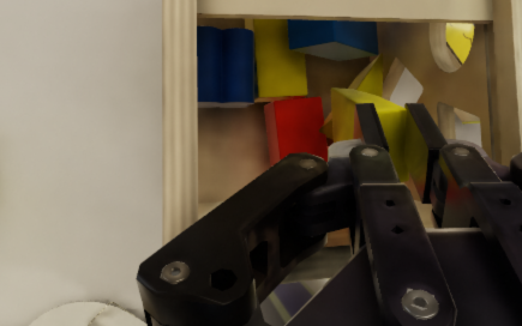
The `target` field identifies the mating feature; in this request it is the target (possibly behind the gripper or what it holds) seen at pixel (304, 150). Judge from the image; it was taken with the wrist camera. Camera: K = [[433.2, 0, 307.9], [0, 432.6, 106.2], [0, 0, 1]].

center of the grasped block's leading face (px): (344, 114)
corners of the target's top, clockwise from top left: (273, 100), (321, 95), (334, 199), (285, 207)
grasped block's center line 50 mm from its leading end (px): (383, 140)
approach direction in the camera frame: [-0.30, 0.09, 0.95]
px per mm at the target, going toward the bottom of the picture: 1.8
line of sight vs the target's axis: 17 deg
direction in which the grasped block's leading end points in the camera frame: [-0.24, -0.20, 0.95]
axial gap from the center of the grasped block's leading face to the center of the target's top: 2.7 cm
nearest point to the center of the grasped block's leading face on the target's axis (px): (320, 150)
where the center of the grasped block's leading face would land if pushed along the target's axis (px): (326, 117)
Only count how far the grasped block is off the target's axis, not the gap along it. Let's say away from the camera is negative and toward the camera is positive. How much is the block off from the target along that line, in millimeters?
-15 mm
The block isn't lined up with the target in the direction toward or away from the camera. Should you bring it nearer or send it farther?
Nearer
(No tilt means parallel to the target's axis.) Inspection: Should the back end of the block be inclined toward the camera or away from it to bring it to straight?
The back end should be inclined 4° away from the camera.
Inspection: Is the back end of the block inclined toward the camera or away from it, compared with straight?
The back end is inclined 4° toward the camera.
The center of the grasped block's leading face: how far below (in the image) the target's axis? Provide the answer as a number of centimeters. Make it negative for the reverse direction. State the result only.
-1.8
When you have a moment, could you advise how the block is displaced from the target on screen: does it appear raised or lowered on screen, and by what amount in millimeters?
Raised, 18 mm
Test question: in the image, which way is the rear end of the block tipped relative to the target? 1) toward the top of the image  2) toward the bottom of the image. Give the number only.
2
